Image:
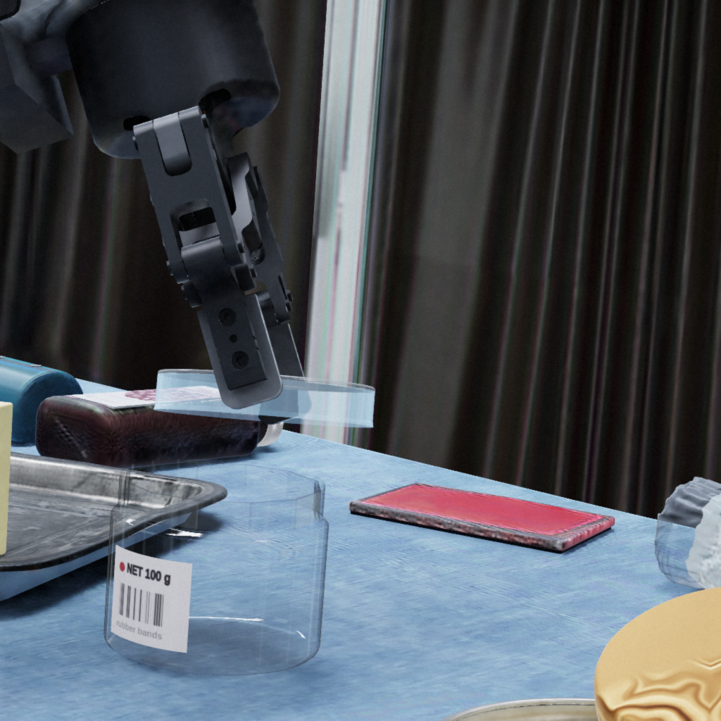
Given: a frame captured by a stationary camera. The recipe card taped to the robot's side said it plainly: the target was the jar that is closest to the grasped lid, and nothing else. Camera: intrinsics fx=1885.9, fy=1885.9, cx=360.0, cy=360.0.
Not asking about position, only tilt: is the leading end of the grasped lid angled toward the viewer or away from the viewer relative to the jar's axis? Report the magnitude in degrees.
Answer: Toward, 11°
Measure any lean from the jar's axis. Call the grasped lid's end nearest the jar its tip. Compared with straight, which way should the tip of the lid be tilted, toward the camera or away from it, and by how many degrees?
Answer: Away from the camera, 11°
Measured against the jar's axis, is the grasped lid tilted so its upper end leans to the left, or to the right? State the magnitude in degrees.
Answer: Right, 1°
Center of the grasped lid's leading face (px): (263, 418)
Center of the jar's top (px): (223, 481)
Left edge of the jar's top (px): (123, 475)
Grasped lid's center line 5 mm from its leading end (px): (264, 405)
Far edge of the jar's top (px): (225, 462)
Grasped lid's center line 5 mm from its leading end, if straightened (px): (264, 405)
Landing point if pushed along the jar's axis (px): (259, 483)
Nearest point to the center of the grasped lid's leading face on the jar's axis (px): (227, 415)
